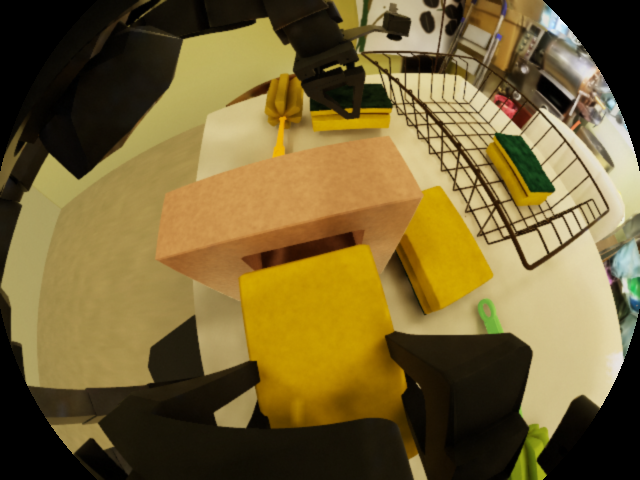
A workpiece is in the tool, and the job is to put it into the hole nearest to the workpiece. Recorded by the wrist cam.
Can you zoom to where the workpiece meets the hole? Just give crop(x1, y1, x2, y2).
crop(200, 160, 520, 480)
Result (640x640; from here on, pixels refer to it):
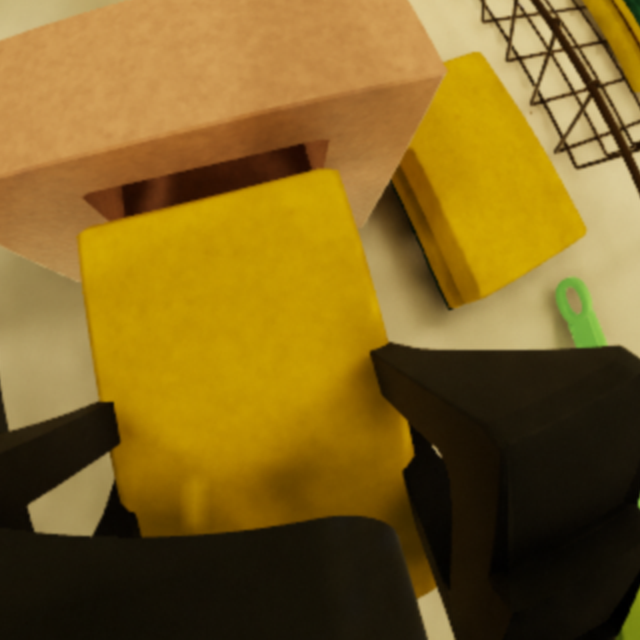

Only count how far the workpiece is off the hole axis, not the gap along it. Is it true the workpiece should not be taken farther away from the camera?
No

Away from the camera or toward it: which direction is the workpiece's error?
Toward the camera.

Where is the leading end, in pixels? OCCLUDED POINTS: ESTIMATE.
x=216, y=218

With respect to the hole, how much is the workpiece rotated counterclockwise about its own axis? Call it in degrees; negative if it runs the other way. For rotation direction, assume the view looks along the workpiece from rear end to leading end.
+5

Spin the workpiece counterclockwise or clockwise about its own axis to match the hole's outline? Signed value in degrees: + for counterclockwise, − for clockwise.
-5

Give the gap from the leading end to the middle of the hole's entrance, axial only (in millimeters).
8.9

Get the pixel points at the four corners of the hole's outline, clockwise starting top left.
x=78, y=195, x=330, y=136, x=318, y=194, x=128, y=238

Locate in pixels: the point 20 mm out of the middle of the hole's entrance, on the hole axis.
x=227, y=262

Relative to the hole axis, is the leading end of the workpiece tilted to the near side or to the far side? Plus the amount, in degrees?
1° to the near side

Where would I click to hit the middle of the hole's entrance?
x=213, y=195

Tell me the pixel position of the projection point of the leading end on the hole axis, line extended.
x=219, y=224

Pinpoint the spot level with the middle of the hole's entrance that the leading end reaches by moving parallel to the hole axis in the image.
x=210, y=188
